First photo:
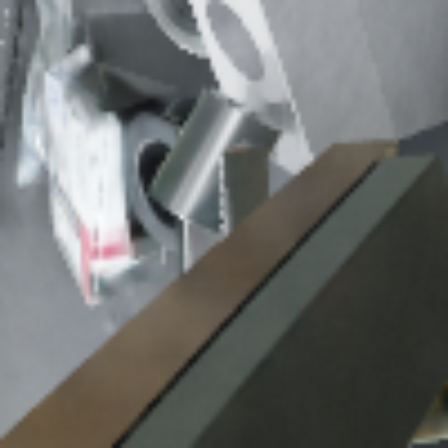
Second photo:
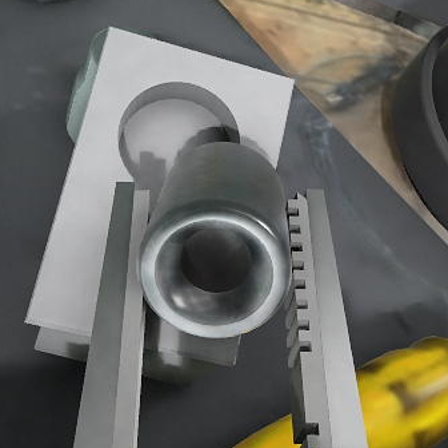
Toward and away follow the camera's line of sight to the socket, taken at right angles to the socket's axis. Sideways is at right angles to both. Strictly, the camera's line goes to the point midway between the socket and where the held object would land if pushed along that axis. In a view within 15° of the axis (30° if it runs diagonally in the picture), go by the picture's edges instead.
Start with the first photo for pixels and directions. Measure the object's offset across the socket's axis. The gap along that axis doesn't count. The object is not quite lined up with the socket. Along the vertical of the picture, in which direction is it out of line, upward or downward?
Downward
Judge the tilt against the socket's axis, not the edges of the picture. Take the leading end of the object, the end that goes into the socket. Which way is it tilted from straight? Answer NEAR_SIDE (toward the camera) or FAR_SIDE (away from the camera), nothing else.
NEAR_SIDE
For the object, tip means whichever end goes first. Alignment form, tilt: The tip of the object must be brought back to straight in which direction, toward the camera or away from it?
The tip must be brought back 24.4° away from the camera.
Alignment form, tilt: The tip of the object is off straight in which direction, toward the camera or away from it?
The tip is off straight by 24.4° toward the camera.
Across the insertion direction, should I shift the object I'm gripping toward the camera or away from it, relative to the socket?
I should shift it away from the camera.
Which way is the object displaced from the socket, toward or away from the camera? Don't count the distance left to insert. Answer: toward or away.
toward
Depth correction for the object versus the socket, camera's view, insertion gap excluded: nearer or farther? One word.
farther
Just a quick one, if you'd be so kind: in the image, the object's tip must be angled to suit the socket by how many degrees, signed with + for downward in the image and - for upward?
+26.8°
